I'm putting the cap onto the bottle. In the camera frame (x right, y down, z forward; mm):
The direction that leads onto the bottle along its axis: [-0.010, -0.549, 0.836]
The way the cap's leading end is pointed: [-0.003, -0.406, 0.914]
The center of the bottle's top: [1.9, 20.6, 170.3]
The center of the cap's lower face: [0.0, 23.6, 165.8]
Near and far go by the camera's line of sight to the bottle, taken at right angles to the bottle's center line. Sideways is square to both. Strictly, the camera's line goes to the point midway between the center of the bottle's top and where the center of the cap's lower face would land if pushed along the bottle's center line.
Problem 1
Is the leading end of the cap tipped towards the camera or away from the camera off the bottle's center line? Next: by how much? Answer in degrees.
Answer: Away, 9°
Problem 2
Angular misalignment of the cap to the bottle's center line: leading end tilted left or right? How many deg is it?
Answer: 0°
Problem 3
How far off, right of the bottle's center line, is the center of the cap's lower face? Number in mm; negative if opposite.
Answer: -2.0
